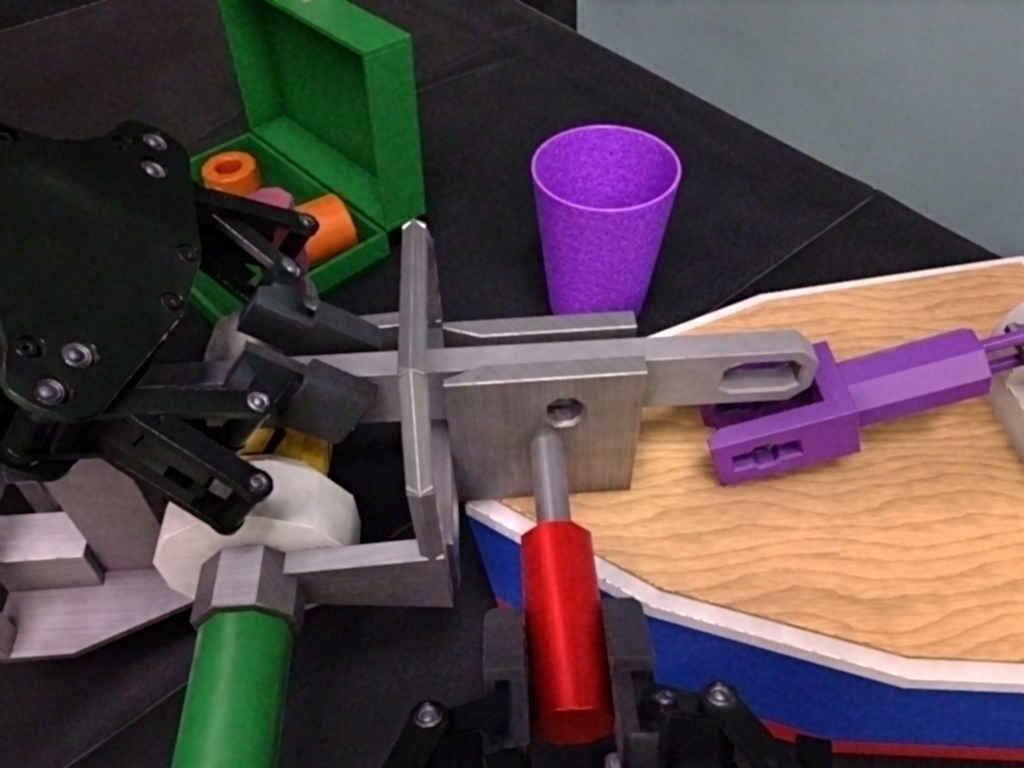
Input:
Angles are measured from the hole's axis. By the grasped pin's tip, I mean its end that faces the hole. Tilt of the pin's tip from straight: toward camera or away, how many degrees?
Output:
Away, 4.3°

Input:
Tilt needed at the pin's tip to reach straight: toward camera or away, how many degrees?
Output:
Toward, 4.3°

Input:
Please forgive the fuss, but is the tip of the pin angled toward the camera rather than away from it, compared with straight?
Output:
No

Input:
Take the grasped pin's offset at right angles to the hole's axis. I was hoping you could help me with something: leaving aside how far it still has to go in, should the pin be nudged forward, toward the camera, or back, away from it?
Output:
forward

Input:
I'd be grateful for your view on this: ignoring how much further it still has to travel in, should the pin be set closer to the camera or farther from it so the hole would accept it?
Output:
closer

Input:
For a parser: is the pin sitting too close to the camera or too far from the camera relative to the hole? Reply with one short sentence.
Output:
It is too far from the camera.

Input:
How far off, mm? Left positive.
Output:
5.7 mm

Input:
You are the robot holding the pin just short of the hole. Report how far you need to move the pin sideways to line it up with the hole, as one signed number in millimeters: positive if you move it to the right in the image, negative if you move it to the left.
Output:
+5.7 mm

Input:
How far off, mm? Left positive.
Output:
5.7 mm
